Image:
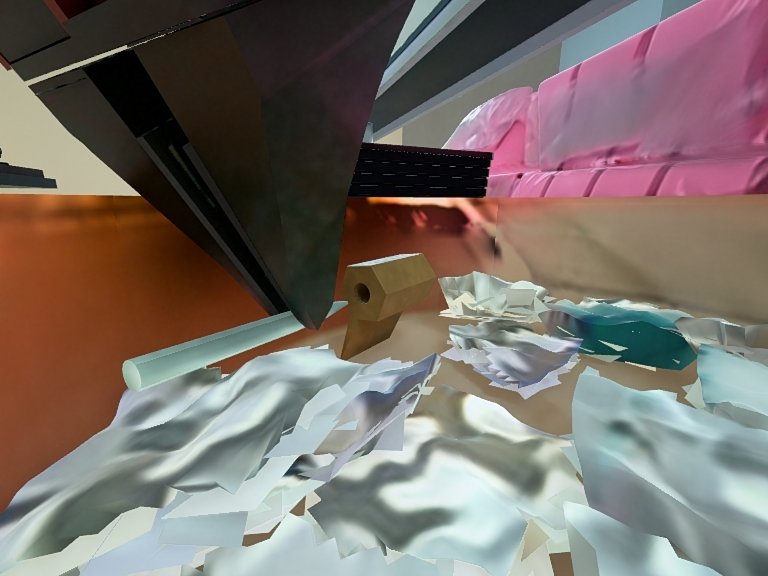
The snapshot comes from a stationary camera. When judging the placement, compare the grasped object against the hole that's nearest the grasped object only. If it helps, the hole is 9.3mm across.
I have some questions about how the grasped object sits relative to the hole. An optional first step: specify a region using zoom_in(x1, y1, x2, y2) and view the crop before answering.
zoom_in(300, 250, 400, 350)
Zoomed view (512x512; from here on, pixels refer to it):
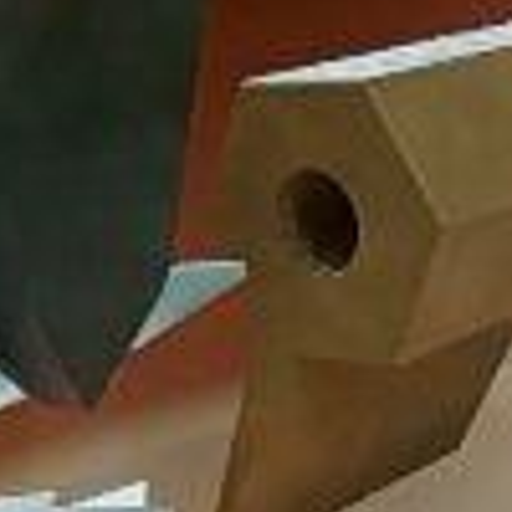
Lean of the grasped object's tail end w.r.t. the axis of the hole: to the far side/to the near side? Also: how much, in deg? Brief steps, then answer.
Leading end at x=238, y=270
10 mm back along its center line: x=161, y=296
If it were straight, that would be at x=145, y=301
The difference has a component of 15.5 px to the near side
At about 8.71 px/mm, that's 15.5 / 8.71 = 1.8 mm
Its tail end leans asin(1.8 / 10) = 10° that way, so its leading end points to the far side
Answer: 10° to the near side
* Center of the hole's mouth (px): x=315, y=223
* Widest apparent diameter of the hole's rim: 111 px
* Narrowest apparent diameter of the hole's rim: 80 px
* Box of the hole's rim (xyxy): [274, 168, 358, 276]
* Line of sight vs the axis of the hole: 44°
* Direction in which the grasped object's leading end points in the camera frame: [0.47, -0.16, 0.87]
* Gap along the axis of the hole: 10.2 mm
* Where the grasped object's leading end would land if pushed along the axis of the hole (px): x=323, y=241
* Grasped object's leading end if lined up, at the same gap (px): x=230, y=250
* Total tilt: 10°
